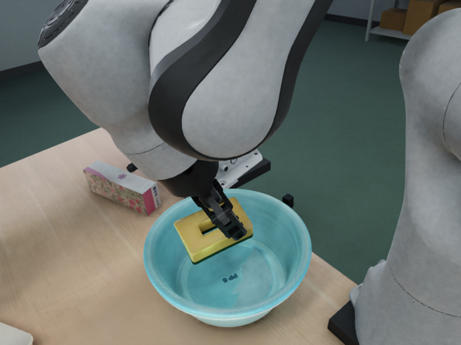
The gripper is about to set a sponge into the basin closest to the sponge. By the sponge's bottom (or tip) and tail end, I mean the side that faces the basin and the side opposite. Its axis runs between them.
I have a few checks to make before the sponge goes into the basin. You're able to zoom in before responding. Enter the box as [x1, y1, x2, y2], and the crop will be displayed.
[90, 85, 350, 345]
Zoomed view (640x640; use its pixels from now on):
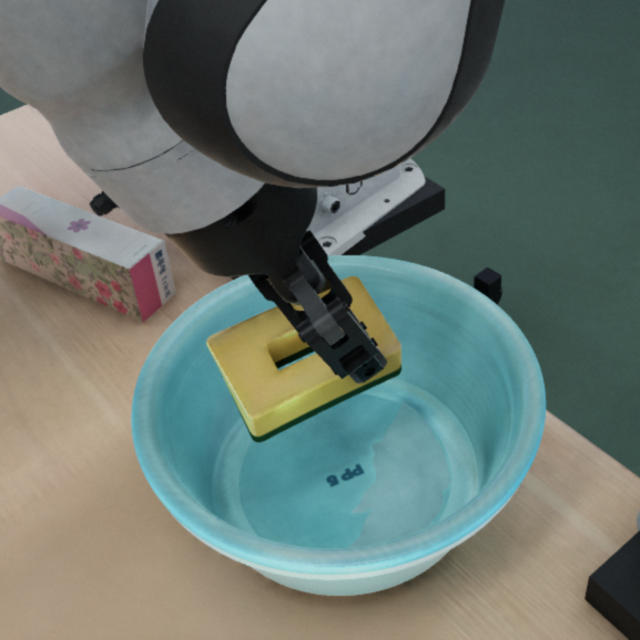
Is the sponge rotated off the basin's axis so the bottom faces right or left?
right
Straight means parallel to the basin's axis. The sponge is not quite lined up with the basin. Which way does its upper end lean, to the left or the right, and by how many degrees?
To the left, 3°
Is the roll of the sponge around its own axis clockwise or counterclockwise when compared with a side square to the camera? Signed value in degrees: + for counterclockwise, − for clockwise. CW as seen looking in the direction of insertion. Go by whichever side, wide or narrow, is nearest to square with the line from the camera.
15
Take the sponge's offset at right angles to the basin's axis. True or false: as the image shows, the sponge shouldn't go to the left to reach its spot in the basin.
True
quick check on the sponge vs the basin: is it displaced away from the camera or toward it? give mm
away from the camera, 12.8 mm
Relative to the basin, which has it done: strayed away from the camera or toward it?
away
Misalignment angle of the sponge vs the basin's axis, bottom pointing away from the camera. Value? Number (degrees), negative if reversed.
9
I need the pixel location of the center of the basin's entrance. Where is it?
(338, 393)
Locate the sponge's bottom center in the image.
(309, 368)
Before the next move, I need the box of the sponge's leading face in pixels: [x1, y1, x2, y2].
[216, 301, 405, 446]
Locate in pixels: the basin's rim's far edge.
(324, 279)
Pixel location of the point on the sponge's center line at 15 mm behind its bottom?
(306, 354)
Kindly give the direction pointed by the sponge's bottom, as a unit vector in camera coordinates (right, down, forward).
[0.10, 0.70, 0.70]
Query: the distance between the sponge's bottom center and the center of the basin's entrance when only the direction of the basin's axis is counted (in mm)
10.1
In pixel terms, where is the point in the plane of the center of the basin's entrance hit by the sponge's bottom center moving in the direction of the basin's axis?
(310, 380)
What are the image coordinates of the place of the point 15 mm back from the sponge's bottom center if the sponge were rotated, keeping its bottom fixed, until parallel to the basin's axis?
(307, 351)
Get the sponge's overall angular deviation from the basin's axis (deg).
9
